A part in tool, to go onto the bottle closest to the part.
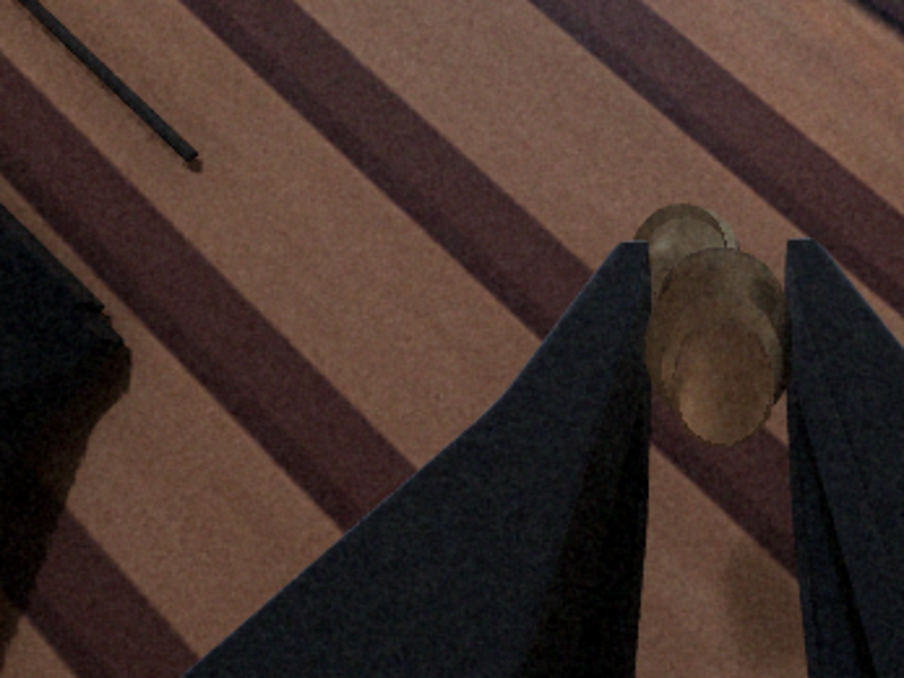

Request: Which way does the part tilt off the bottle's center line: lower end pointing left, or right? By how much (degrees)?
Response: left, 2°

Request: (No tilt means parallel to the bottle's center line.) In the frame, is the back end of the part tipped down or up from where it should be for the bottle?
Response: down

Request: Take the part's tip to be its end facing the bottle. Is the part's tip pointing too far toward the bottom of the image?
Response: No

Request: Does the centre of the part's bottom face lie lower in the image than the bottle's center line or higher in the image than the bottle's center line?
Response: lower

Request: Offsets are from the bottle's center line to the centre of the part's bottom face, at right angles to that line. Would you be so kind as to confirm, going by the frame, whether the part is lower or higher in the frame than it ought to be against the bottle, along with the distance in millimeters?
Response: Lower, 7.9 mm

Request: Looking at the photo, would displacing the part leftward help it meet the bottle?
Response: Yes

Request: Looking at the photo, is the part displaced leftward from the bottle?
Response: No

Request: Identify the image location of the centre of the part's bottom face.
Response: (720, 317)

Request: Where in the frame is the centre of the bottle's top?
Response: (680, 250)

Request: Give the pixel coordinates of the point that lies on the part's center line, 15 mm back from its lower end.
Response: (721, 352)

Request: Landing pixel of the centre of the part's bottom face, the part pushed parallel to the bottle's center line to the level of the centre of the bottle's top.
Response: (722, 323)
